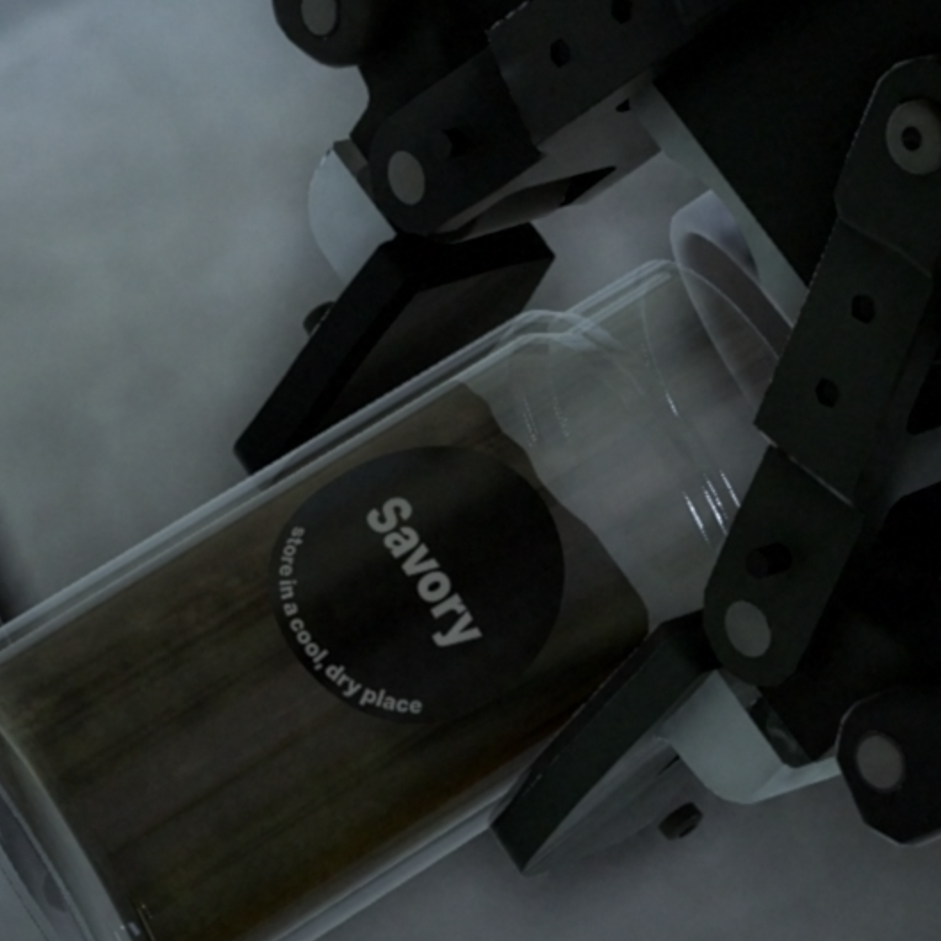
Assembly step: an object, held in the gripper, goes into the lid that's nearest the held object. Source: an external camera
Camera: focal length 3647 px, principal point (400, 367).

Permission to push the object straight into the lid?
Not yet. Tilt the object's rear end 9 deg to the far side, pivoting on its leading end. Then push it straight in.
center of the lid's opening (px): (787, 391)
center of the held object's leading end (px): (743, 417)
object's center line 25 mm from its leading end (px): (551, 538)
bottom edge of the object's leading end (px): (842, 573)
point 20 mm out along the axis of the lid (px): (632, 494)
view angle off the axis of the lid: 79 deg
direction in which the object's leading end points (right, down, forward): [0.83, -0.50, 0.26]
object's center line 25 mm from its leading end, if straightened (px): (548, 548)
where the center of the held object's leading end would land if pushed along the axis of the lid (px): (786, 389)
